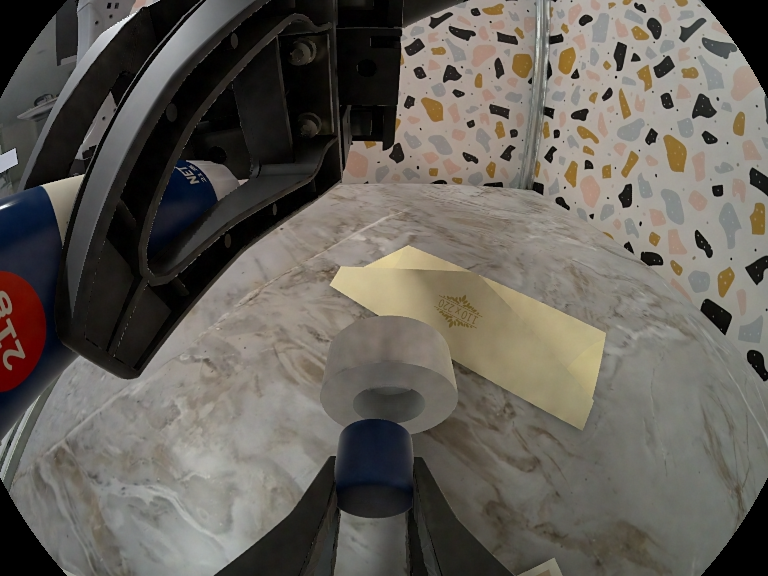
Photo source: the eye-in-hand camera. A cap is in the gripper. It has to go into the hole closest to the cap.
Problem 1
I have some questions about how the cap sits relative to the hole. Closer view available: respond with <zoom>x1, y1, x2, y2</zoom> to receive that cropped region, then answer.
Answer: <zoom>270, 320, 500, 550</zoom>
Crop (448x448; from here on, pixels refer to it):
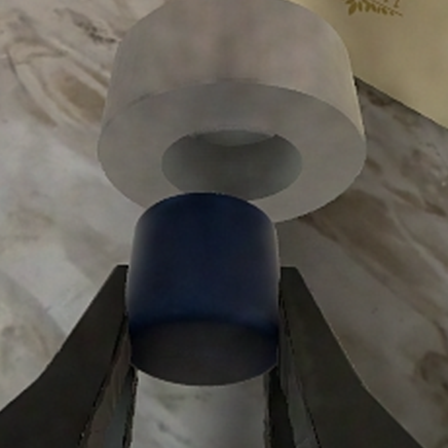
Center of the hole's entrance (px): (231, 168)
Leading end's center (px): (205, 239)
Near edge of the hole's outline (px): (233, 126)
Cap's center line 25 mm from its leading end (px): (201, 354)
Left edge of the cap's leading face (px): (134, 236)
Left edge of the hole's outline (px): (161, 166)
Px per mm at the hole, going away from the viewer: 2.7
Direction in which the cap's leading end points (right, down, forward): [0.00, -0.34, 0.94]
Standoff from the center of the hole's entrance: 14.5 mm
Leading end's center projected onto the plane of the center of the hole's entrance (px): (207, 175)
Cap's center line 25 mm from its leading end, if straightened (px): (201, 368)

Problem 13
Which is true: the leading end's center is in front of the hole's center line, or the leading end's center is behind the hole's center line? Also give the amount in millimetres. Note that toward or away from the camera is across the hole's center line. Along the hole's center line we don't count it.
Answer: Behind, 2.8 mm

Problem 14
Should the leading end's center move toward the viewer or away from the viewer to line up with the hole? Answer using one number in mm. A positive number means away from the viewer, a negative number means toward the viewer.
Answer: -2.8

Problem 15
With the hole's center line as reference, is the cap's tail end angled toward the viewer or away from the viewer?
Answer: Toward

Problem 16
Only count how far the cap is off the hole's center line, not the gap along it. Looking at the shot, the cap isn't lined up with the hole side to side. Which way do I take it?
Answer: Right

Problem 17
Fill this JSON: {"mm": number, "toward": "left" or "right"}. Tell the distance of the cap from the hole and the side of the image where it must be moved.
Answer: {"mm": 4.8, "toward": "right"}
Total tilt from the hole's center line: 15 deg
